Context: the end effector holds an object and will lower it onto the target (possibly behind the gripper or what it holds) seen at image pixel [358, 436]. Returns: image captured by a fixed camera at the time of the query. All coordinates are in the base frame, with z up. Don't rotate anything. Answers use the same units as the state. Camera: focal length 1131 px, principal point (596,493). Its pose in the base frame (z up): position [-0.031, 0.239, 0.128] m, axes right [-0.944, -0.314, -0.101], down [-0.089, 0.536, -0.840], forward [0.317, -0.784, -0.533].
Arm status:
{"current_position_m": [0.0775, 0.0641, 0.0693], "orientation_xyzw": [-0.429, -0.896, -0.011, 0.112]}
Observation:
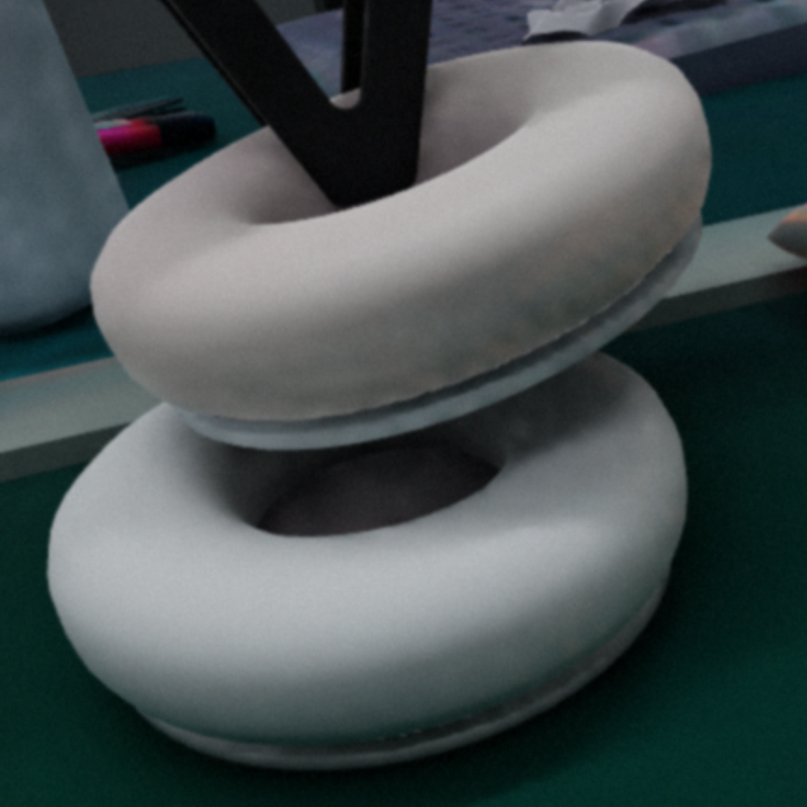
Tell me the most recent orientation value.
[-0.429, -0.896, -0.011, 0.112]
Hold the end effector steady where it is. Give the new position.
[0.0775, 0.0641, 0.0693]
